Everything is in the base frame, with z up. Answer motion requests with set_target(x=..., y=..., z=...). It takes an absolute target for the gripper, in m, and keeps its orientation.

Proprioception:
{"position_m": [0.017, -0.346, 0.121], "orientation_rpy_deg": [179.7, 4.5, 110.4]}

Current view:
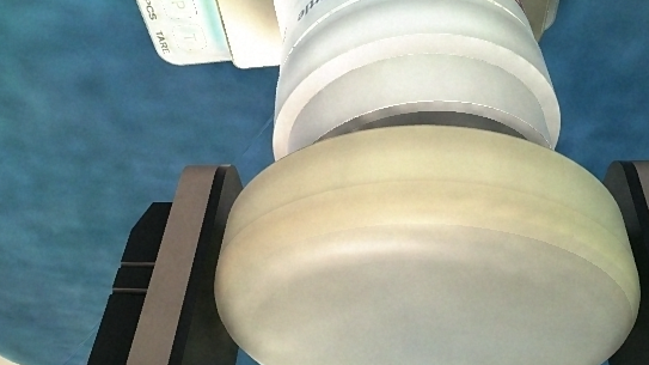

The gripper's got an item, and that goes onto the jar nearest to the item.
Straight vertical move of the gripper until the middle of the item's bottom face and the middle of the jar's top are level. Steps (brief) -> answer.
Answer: Now at [0.017, -0.346, 0.121]
Move by [0.000, 0.000, -0.014]
x: 0.017 + 0.000 = 0.017
y: -0.346 + 0.000 = -0.346
z: 0.121 - 0.014 = 0.107
=> set_target(x=0.017, y=-0.346, z=0.107)

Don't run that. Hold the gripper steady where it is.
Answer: set_target(x=0.017, y=-0.346, z=0.121)
